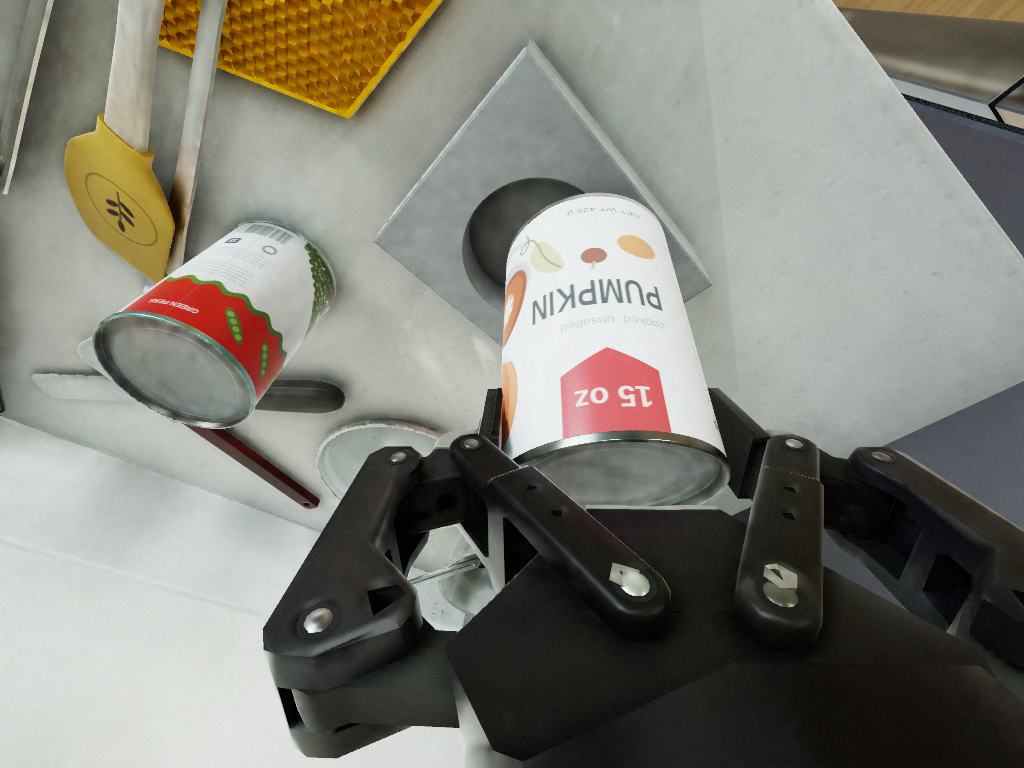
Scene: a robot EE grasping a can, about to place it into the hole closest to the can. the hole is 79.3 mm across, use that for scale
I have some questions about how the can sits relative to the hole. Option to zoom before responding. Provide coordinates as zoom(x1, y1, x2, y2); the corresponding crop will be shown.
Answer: zoom(340, 0, 860, 520)
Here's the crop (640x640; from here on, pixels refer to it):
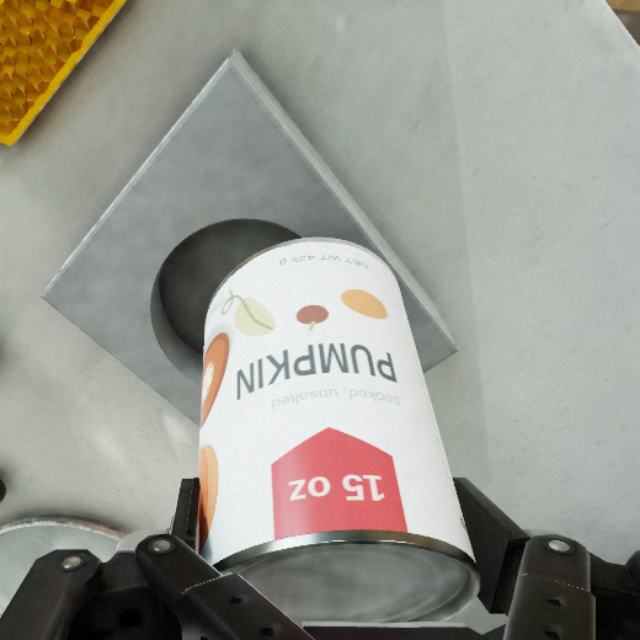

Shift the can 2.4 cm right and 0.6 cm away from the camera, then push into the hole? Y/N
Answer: No. That move goes the wrong way. Swing the can's tail end 2° left and 13° toward the camera, pivoting on its leading end. Move the can 2.4 cm left and 0.6 cm away from the camera. Then slide it straight in.
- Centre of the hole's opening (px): (241, 315)
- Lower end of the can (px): (300, 324)
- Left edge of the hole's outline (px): (150, 319)
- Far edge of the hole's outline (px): (244, 394)
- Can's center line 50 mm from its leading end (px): (311, 424)
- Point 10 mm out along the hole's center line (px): (240, 326)
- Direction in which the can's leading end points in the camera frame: [0.02, -0.82, 0.57]
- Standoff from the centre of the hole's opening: 2.2 cm
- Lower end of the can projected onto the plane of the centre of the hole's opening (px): (298, 299)
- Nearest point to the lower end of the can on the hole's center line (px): (239, 340)
